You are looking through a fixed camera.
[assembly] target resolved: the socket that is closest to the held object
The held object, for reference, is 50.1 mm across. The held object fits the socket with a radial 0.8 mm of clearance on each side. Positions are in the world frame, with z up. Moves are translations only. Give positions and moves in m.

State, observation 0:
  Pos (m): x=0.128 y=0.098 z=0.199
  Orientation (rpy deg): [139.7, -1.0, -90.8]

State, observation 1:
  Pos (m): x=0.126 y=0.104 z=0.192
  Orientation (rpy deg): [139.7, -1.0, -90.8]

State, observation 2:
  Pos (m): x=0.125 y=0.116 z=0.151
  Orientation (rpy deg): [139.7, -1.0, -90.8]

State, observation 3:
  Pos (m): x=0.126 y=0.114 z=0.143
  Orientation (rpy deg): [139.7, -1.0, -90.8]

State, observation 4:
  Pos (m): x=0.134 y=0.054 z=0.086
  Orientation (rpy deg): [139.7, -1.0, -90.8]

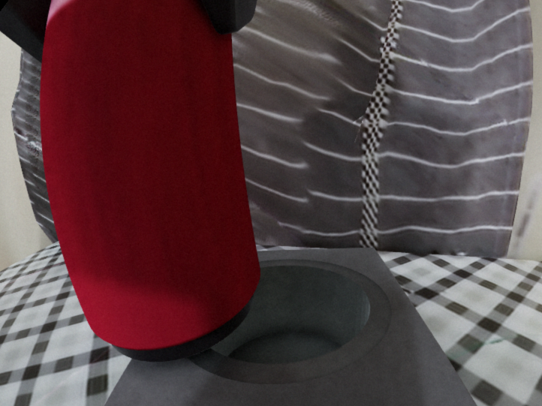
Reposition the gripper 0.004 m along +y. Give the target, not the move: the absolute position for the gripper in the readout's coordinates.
x=0.134 y=0.058 z=0.086
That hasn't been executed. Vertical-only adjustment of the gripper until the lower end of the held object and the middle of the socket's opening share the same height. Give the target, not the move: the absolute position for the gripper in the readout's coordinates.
x=0.134 y=0.054 z=0.083
